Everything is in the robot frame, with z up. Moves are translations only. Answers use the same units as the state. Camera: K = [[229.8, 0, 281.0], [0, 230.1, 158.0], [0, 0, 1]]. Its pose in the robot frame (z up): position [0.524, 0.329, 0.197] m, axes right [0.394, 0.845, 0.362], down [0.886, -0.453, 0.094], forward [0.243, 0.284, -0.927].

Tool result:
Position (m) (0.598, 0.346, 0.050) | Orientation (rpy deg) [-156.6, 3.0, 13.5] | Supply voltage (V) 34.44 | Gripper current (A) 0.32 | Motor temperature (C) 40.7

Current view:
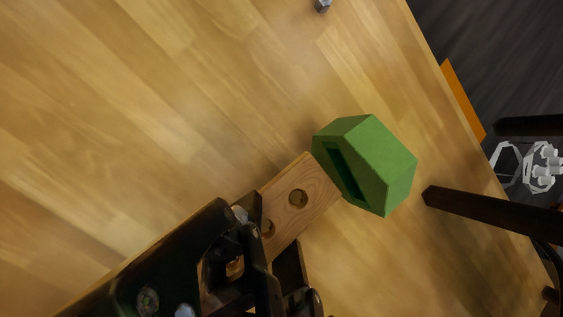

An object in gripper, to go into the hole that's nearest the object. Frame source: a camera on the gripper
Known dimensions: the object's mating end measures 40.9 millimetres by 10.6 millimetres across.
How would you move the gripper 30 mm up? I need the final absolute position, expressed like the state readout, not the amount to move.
(0.598, 0.346, 0.080)
